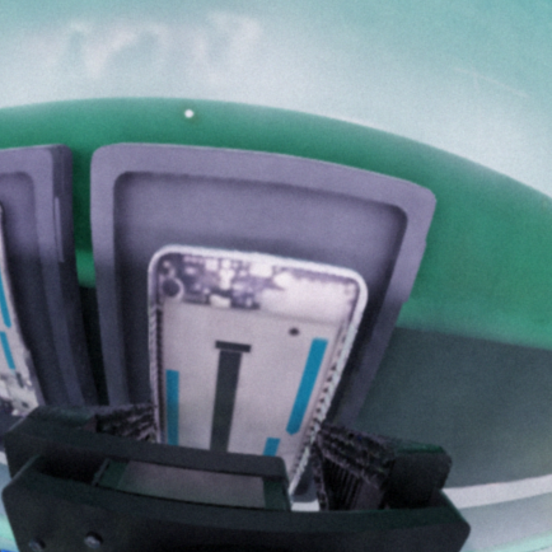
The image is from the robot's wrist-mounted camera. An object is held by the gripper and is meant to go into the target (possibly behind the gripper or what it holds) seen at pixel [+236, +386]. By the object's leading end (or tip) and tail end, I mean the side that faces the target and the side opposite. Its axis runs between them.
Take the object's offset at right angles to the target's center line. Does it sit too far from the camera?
No.
